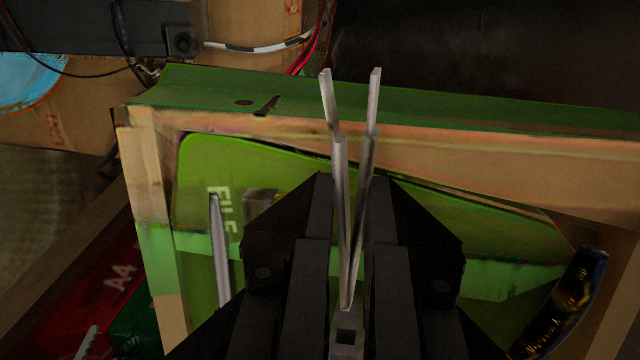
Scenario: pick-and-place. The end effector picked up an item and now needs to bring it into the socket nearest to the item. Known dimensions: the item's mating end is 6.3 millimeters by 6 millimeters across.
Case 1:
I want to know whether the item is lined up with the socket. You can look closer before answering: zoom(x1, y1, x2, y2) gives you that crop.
zoom(290, 220, 430, 360)
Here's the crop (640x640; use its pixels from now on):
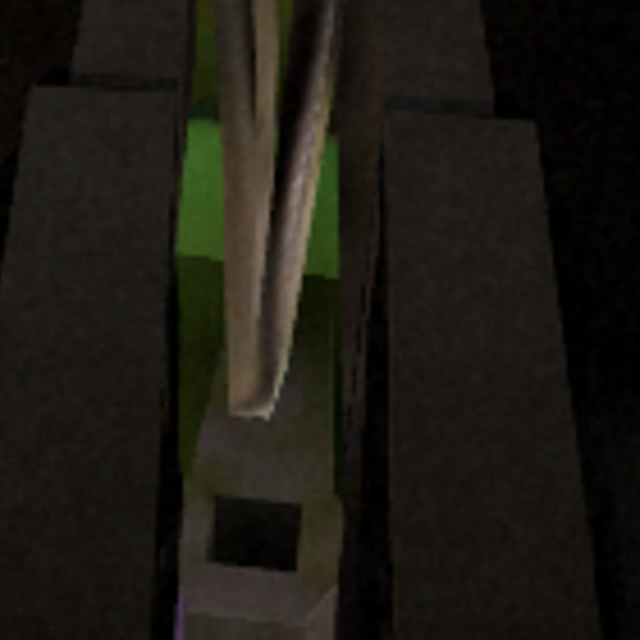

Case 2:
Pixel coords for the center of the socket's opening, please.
[254, 532]

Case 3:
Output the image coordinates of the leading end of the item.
[257, 392]

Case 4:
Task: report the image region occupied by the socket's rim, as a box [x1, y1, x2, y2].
[203, 494, 302, 573]

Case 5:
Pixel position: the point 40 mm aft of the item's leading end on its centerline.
[274, 60]

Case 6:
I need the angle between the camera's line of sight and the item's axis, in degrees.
39 deg

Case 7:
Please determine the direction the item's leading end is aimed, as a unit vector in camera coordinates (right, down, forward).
[0.00, 0.82, 0.57]

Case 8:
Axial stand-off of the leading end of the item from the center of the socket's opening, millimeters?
19 mm

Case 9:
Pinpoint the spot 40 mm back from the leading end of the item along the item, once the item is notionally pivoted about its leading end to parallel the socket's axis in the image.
[270, 17]

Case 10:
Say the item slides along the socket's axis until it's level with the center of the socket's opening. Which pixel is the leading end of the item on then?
[252, 545]

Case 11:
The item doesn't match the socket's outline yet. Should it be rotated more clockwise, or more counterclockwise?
It should be rotated more counterclockwise.

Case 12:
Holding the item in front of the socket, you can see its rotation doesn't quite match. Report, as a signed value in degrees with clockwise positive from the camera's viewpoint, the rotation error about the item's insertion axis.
+10 degrees

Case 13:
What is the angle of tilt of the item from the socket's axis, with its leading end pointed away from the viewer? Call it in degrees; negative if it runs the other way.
8

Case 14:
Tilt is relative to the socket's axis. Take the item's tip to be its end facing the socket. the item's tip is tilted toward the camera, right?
no
